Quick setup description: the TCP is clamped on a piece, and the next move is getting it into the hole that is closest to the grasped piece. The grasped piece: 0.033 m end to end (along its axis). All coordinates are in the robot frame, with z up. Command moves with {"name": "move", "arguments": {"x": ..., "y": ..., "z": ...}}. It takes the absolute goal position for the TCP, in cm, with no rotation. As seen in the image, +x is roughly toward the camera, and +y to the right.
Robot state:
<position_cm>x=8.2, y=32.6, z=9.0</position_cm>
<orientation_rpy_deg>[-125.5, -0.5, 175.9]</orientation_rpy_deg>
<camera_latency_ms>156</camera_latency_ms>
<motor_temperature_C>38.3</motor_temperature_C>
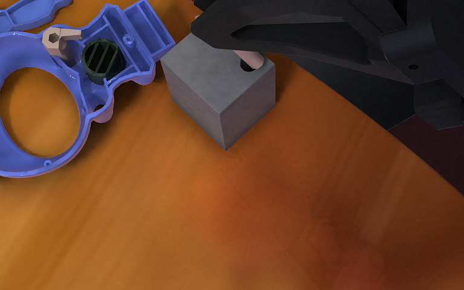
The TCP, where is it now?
x=8.2, y=32.6, z=9.0
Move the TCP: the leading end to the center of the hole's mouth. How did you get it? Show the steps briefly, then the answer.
Now at x=8.2, y=32.6, z=9.0
Move by x=-0.1, y=-0.3, z=-0.3
x: 8.2 - 0.1 = 8.1
y: 32.6 - 0.3 = 32.3
z: 9.0 - 0.3 = 8.7
Answer: {"name": "move", "arguments": {"x": 8.1, "y": 32.3, "z": 8.7}}
